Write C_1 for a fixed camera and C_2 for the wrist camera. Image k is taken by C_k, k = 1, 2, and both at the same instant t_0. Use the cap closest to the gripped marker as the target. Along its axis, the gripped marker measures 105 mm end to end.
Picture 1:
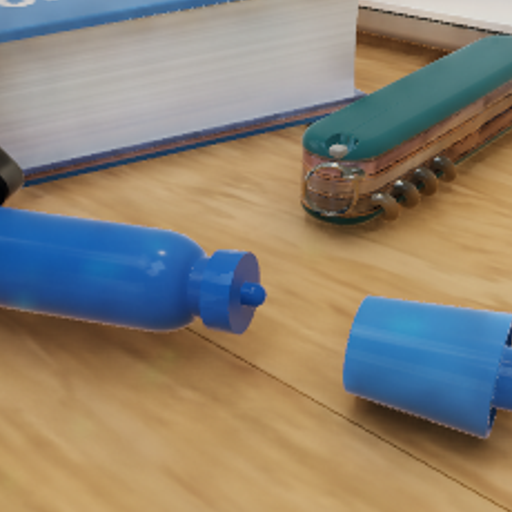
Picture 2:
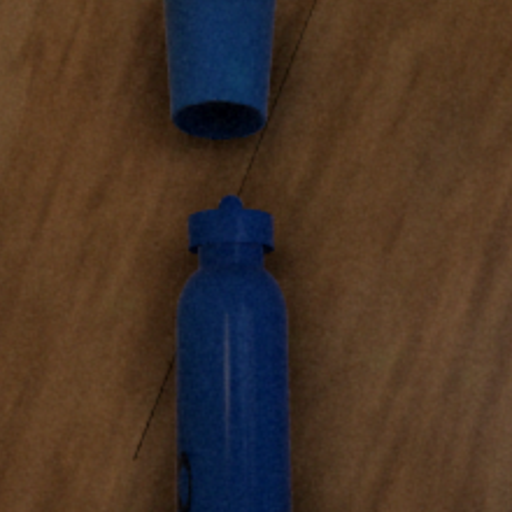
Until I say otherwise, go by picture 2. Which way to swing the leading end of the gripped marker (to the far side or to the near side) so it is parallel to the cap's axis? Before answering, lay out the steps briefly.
If it were straight, the gripped marker would be seen about 72° from end-on
It's seen about 76° from end-on
Its tail end leans 76 - 72 = 4° to the far side, so its leading end points to the near side
Final answer: Far side
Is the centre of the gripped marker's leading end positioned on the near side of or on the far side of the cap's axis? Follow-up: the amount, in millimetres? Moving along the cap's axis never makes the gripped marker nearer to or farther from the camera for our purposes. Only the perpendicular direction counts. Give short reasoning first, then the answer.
Picture 2: leading end at (230, 194), cap at (219, 121)
Picture 1: leading end at (266, 296), cap at (357, 344)
Let g be the gap along the axis, d the offset away from picture 2's camera, and s the offset to the right in picture 2
s ≈ 1.9 mm
In picture 2 it looks 10.3 mm out along the axis: 0.92 g + 0.39 d = 10.3
In picture 1 it looks -3.9 mm across the axis (down is positive): 0.76 d + 0.65 s = -3.9
Solving: g = 14.1 mm, d = -6.8 mm
Final answer: Near side, 6.8 mm
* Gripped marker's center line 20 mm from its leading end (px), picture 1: (151, 279)
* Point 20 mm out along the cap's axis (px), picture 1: (237, 316)
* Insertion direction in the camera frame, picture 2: [0.01, -1.00, 0.06]
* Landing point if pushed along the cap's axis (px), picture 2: (231, 103)
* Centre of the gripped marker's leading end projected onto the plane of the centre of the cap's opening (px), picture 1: (355, 316)
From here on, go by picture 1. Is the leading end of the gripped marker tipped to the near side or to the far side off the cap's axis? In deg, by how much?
Near side, 2°
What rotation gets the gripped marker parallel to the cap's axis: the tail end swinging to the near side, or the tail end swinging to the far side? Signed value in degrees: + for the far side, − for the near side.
-2
